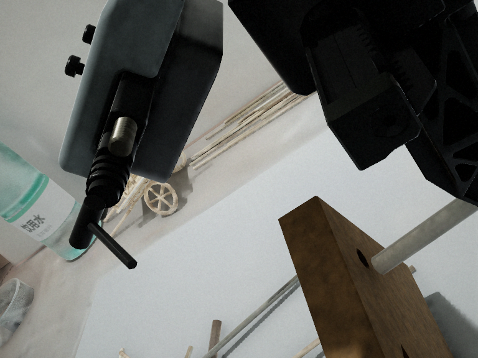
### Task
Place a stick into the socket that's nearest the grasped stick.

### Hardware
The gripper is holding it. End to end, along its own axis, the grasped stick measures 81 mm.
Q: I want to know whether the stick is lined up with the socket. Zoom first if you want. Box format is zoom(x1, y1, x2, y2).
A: zoom(310, 218, 450, 358)
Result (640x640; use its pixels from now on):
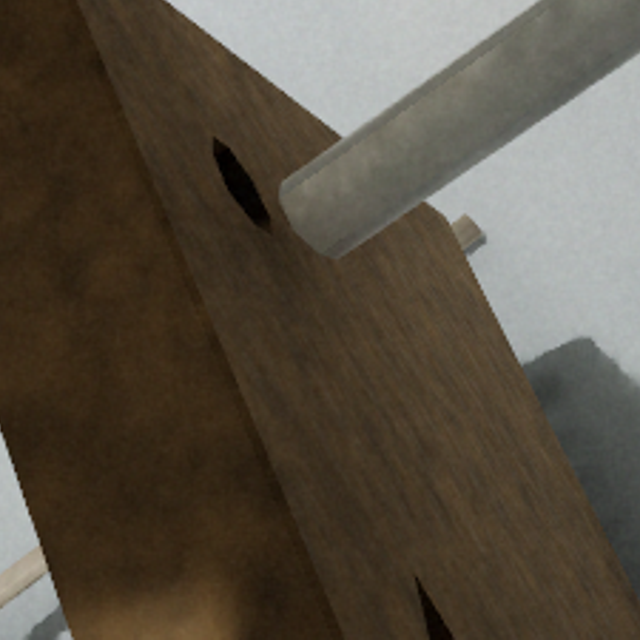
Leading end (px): (308, 221)
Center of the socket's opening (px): (241, 185)
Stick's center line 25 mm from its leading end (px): (568, 38)
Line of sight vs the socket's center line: 76 degrees
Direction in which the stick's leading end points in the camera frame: [-0.64, 0.61, 0.46]
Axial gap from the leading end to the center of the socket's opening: 3 mm
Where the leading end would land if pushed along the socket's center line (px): (277, 238)
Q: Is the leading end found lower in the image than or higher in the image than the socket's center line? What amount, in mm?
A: Lower, 5 mm
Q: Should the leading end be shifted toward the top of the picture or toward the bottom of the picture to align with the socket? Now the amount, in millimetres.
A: Up, 5 mm
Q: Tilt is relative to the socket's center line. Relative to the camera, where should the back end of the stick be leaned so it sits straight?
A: Away from the camera
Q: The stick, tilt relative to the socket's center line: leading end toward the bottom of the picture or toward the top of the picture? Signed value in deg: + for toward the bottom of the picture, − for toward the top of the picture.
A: +6
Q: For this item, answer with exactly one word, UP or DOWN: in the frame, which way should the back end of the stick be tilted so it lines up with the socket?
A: DOWN
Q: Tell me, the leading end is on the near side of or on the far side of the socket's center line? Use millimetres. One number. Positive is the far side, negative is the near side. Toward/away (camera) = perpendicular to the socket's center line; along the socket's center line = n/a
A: +1
